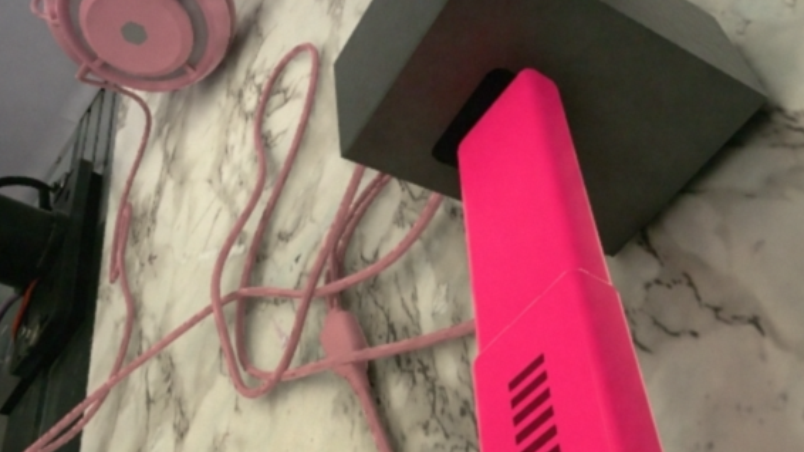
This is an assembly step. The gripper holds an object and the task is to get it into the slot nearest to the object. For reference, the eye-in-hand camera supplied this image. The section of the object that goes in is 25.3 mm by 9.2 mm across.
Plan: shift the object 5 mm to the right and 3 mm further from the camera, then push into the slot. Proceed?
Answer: No. That move goes the wrong way. Tilt the object's rear end 4° to the right and 5° further from the camera, pivoting on its leading end. Turn it 4° anticlockwise, as seen from its rear end. Shift the object 5 mm to the left and 3 mm further from the camera. Then slide it straight in.
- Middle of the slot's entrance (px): (480, 121)
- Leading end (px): (505, 113)
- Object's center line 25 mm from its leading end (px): (518, 188)
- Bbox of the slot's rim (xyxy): [426, 63, 536, 172]
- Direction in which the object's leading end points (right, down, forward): [-0.12, -0.66, 0.74]
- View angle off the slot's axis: 39°
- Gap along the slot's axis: 4 mm
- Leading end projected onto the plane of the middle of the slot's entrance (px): (502, 103)
